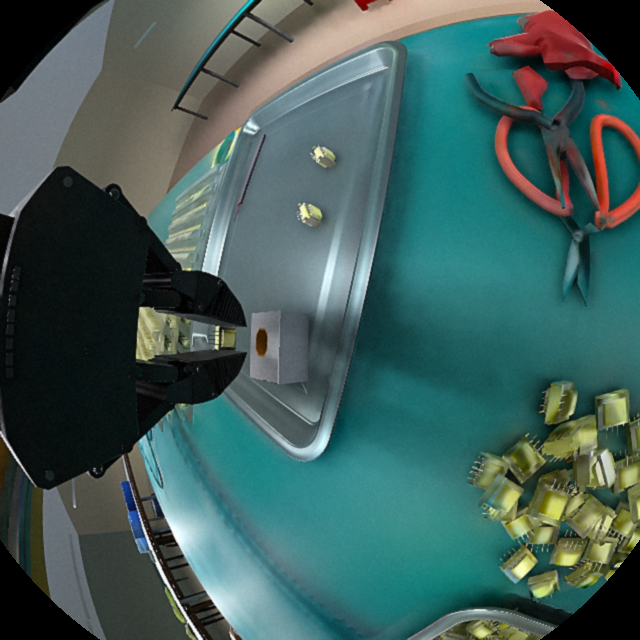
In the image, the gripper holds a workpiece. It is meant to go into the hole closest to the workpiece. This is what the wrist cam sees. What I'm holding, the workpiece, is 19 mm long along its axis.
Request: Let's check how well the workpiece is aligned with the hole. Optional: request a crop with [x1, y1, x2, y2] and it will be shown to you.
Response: [200, 290, 300, 390]
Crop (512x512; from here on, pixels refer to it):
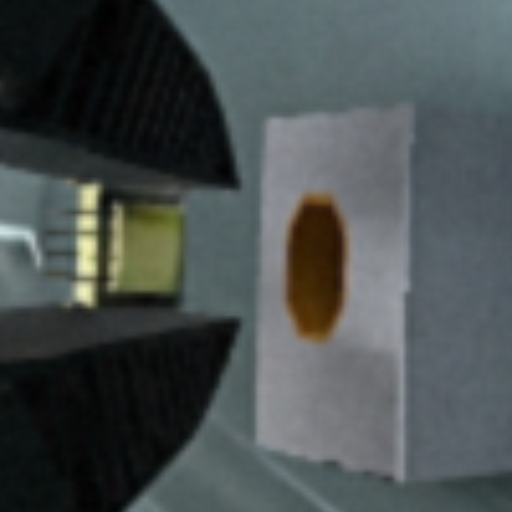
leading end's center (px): (175, 249)
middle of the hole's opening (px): (314, 267)
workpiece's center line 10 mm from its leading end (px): (114, 246)
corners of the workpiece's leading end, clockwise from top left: (167, 189), (189, 189), (184, 311), (162, 308)
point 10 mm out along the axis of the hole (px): (257, 265)
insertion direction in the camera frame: [0.70, 0.07, 0.71]
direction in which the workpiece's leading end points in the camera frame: [0.68, 0.08, 0.72]
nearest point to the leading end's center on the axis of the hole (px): (197, 263)
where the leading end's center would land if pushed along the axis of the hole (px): (290, 254)
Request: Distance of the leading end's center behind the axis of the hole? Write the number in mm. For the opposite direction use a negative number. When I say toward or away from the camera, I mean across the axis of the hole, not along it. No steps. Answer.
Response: +7.0
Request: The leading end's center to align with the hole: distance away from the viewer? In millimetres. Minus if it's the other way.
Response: -7.0
